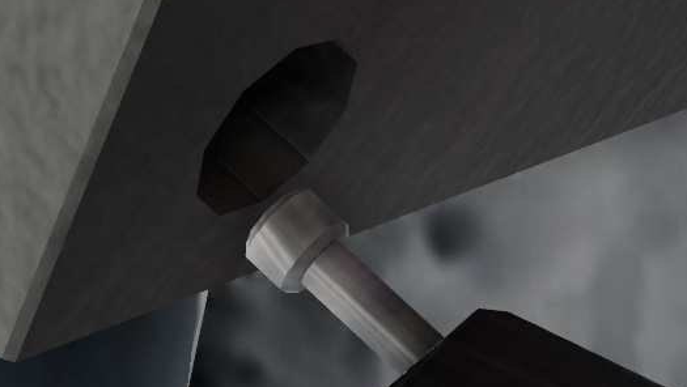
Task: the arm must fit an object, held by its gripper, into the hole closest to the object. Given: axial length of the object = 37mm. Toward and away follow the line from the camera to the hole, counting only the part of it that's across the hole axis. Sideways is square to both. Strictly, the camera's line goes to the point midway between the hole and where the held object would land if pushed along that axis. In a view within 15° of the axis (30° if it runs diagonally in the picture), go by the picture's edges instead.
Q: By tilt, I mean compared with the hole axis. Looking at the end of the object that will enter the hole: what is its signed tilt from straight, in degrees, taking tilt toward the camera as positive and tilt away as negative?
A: 8.2°
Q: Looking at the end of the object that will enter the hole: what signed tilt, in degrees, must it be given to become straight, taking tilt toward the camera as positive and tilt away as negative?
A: -8.2°
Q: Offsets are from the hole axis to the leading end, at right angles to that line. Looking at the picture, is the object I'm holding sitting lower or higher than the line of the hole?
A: lower
